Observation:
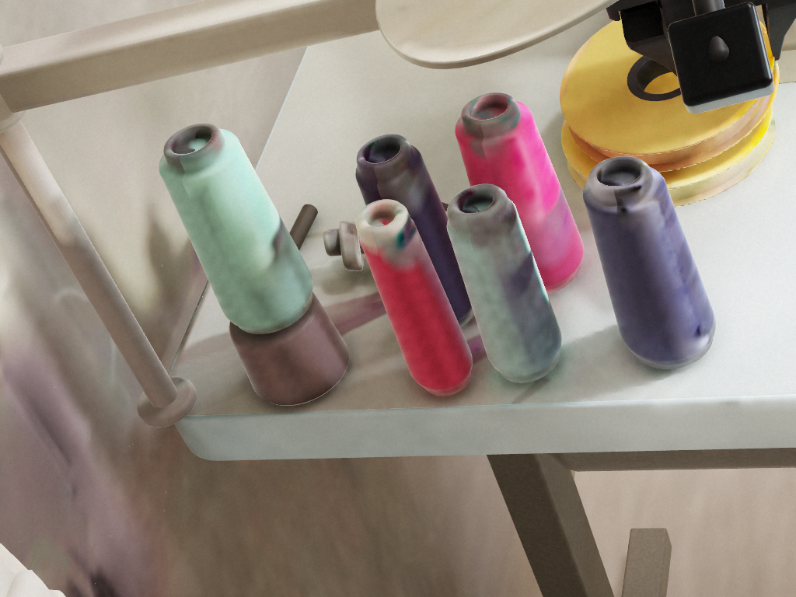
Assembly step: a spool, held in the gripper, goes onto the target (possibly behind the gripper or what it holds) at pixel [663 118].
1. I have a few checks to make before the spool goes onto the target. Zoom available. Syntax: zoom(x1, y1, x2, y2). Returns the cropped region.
zoom(416, 0, 796, 380)
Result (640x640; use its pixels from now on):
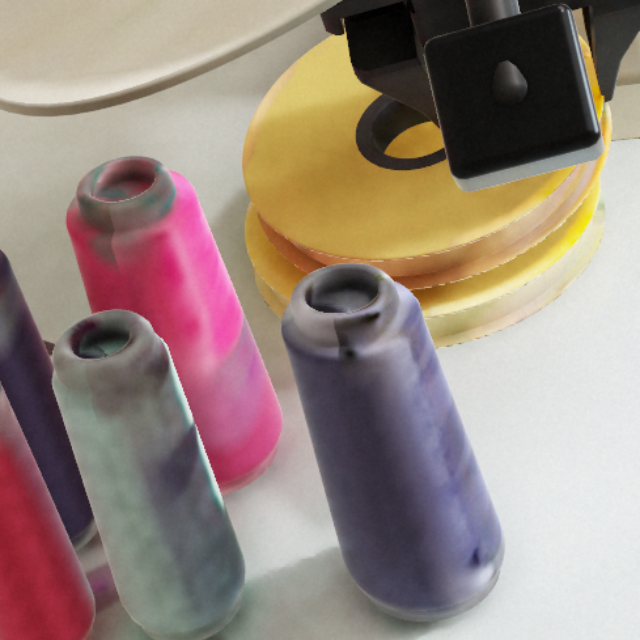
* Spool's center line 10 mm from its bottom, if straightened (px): (423, 132)

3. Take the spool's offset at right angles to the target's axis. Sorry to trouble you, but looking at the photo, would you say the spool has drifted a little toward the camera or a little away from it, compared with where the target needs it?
away

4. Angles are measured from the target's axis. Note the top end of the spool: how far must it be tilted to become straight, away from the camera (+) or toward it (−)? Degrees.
7°
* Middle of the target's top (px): (417, 199)
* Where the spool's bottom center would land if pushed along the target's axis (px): (436, 188)
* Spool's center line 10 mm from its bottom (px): (422, 135)
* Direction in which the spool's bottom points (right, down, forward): [0.36, 0.59, 0.72]

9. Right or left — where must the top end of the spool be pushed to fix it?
It must be pushed to the right.

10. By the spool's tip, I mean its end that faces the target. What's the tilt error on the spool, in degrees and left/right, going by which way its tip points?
4° right
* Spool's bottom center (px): (428, 155)
